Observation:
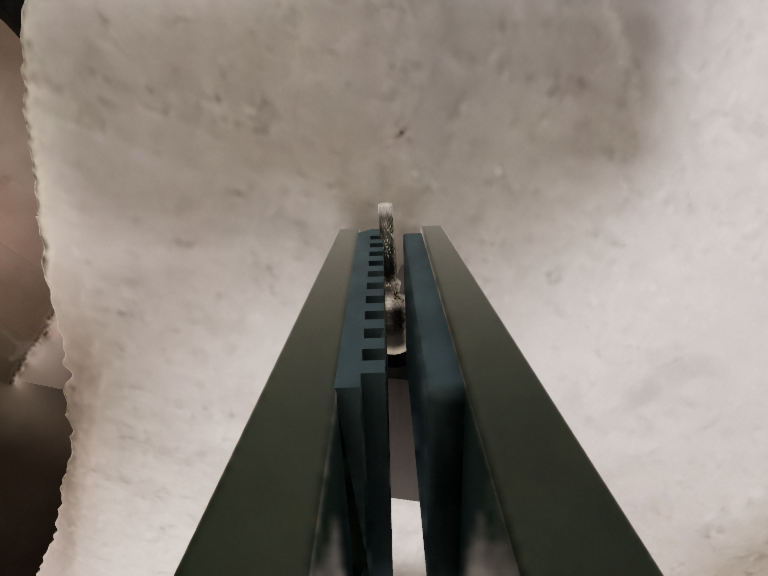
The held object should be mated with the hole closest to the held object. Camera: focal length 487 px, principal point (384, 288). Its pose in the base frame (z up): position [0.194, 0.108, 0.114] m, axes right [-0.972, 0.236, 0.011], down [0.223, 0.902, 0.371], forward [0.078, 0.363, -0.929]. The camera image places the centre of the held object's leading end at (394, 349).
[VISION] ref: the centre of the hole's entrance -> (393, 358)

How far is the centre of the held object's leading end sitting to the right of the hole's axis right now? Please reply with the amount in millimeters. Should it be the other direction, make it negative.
0.1
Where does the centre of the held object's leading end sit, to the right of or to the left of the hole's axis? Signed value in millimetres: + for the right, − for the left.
0.1
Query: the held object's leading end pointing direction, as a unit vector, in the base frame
[0.17, 0.98, -0.08]
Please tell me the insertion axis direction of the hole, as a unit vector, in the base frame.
[0.23, 0.97, 0.00]
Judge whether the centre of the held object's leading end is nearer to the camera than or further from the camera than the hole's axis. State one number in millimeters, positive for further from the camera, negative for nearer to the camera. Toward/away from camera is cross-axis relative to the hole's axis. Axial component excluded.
-2.9
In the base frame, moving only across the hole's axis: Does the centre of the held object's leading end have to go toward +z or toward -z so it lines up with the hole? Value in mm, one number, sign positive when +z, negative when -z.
-2.9
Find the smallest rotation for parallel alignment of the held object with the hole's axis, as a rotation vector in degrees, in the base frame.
[5, -1, -3]
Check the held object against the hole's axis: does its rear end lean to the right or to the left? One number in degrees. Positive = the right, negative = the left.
-3
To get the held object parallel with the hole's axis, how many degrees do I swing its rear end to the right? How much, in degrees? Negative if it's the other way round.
3
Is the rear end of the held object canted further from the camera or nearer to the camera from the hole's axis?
Nearer
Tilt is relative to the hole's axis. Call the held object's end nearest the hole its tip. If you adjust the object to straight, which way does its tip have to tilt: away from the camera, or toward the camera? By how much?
Toward the camera, 5 degrees
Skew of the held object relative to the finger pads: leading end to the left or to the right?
Right
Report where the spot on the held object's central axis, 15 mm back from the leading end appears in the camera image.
(389, 273)
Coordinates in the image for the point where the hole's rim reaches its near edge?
(393, 367)
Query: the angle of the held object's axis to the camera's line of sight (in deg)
56
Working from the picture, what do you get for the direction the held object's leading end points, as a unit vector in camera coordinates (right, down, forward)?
[0.06, 0.89, 0.45]
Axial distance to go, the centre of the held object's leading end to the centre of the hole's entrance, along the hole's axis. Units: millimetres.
3.6 mm
